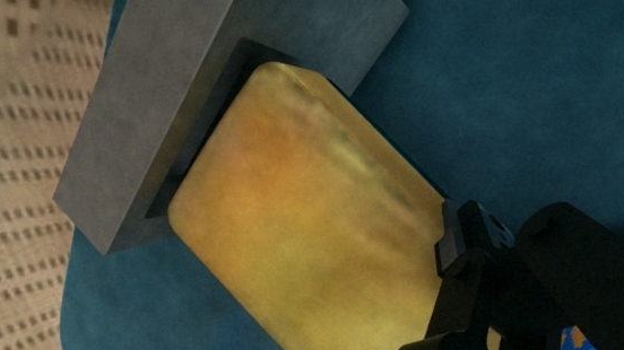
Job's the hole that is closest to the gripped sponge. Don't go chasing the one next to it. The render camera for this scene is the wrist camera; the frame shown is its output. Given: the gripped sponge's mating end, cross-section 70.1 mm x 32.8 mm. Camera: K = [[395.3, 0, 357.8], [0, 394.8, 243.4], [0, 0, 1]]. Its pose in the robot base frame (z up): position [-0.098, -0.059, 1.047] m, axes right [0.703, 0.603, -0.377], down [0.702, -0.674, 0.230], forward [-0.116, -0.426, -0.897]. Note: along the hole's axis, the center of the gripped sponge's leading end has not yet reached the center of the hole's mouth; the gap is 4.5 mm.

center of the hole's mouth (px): (223, 140)
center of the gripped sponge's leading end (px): (236, 140)
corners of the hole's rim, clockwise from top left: (240, 35), (304, 59), (212, 206), (142, 220)
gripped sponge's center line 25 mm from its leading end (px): (286, 192)
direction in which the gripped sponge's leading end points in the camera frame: [-0.69, -0.72, 0.04]
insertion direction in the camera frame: [-0.70, -0.70, 0.12]
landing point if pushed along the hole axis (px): (227, 132)
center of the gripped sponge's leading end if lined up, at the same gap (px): (231, 148)
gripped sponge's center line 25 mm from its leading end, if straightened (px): (285, 190)
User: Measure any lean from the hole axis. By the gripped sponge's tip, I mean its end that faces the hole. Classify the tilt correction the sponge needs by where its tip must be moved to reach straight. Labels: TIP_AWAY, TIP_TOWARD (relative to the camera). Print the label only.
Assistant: TIP_AWAY
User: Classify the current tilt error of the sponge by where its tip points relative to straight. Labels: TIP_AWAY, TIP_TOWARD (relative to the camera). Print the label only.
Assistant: TIP_TOWARD
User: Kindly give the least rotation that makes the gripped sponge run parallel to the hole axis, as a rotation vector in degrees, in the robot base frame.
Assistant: [0, -4, 3]
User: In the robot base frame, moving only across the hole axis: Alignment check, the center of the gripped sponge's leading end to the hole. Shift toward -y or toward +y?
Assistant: -y
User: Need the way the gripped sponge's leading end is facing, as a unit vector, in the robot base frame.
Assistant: [-1.00, 0.05, 0.06]
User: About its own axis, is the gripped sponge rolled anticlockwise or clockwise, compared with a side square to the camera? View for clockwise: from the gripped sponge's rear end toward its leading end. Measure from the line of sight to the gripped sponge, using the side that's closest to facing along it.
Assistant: anticlockwise
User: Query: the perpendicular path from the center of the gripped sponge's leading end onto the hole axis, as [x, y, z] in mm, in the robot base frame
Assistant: [0.0, -3.5, -0.3]
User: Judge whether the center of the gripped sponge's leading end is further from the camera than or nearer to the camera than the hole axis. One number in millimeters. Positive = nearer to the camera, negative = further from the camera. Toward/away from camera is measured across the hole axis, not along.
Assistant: 1.9
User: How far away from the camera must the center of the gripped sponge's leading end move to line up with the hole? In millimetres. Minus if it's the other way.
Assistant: 1.9
